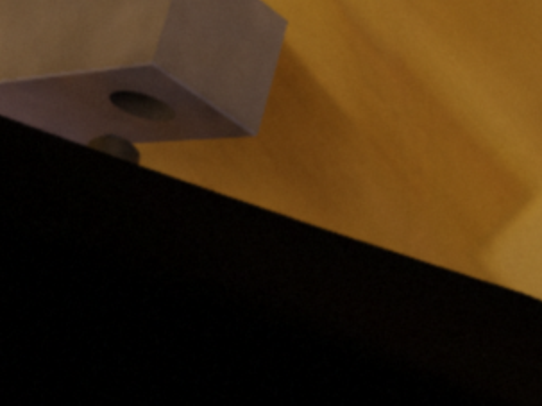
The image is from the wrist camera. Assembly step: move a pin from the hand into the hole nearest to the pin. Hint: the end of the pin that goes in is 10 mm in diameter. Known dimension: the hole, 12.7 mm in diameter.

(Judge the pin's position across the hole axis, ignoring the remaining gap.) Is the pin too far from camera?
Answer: No
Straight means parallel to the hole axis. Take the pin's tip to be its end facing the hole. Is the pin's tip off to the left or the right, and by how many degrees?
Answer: The left, 3°
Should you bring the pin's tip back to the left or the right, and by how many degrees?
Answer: The right, 3°
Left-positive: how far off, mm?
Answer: 2.7 mm
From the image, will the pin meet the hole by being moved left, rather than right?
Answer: No
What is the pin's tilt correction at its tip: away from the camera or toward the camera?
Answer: The tip needs 15° toward the camera.
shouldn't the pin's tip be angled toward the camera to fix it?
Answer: yes
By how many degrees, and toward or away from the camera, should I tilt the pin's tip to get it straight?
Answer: 15 degrees, toward the camera.
